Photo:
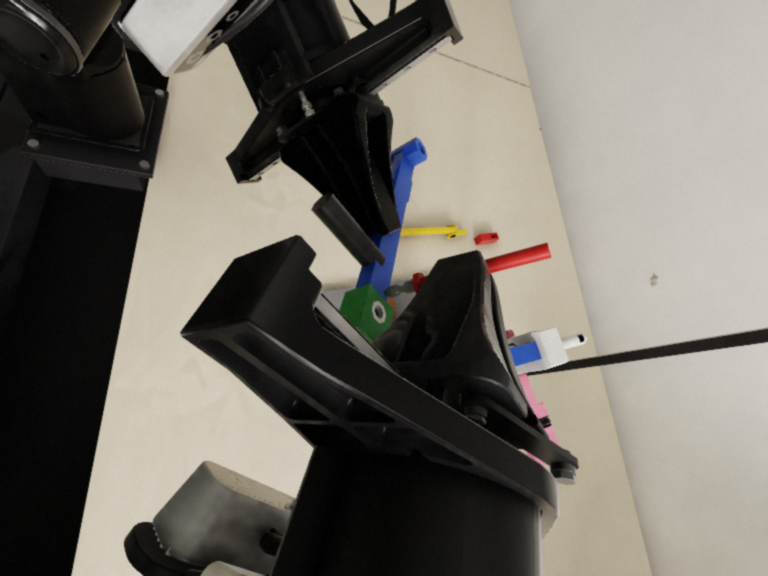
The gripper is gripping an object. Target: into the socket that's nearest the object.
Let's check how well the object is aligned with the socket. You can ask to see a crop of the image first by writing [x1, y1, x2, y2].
[350, 230, 450, 330]
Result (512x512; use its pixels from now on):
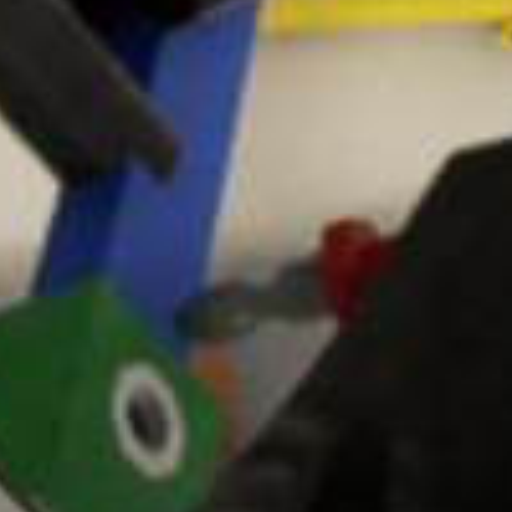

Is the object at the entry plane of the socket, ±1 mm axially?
no

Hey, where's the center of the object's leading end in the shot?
(180, 325)

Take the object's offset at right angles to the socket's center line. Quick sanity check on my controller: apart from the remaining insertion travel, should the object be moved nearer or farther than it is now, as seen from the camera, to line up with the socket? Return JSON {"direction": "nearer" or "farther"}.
{"direction": "nearer"}

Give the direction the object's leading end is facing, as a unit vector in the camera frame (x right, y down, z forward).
[-0.84, 0.23, 0.49]

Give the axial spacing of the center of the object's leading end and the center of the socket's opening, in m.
0.0032

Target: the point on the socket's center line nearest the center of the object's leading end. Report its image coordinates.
(174, 413)

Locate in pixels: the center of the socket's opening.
(148, 420)

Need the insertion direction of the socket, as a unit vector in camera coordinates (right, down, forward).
[-0.81, 0.26, 0.52]

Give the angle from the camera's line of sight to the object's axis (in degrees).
60

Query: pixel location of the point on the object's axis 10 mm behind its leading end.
(267, 302)

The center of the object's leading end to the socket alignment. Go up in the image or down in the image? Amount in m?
0.0081 m down

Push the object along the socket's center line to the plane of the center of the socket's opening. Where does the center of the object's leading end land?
(154, 333)
